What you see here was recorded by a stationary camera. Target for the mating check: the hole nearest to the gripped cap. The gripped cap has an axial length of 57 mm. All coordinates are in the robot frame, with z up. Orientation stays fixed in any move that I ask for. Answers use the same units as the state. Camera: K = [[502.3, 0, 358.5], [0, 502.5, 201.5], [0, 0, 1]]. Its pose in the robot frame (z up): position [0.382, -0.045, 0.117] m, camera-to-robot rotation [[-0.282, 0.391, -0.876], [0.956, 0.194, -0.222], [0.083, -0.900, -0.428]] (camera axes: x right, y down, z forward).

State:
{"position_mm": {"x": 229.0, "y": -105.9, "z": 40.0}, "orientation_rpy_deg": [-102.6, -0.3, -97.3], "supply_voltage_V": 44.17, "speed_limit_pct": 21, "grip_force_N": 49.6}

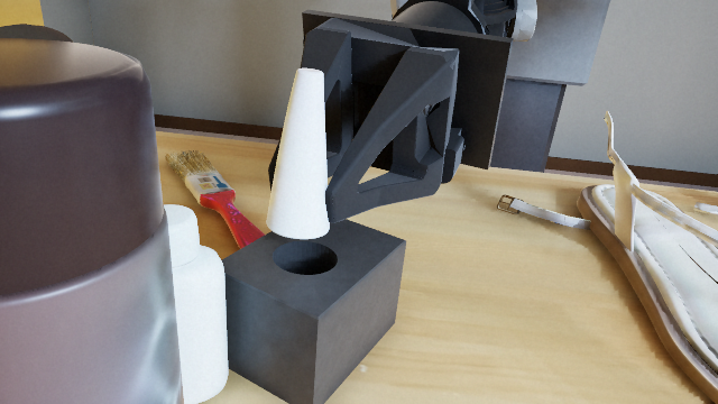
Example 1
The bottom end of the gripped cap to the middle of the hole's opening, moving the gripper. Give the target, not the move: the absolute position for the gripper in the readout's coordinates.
{"x": 232.7, "y": -101.1, "z": 30.2}
